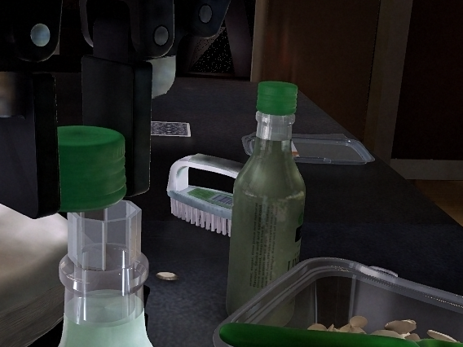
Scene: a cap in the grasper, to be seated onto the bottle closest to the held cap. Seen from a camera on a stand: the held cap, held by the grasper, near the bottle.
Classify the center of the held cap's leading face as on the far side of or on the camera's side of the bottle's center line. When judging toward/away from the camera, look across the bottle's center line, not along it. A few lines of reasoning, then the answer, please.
Bottom at (79, 198), bottle at (104, 209)
Gap along the axis ≈ 4.1 mm
Pushed straight on, it lands at (79, 212)
Its miss has a component of 2.3 px towards the camera
Scale that way ≈ 1.26 px/mm
Offset = 2.3 / 1.26 = 1.8 mm
=> Camera's side

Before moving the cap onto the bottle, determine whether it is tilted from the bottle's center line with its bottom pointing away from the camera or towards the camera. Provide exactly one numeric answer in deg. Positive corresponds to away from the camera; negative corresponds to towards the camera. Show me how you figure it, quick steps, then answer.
If it were straight, the cap would be seen about 71° from end-on
It's seen about 71° from end-on
Its top leans 71 - 71 = 0°
=> 0
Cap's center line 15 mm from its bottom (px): (77, 145)
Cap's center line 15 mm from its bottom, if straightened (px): (78, 145)
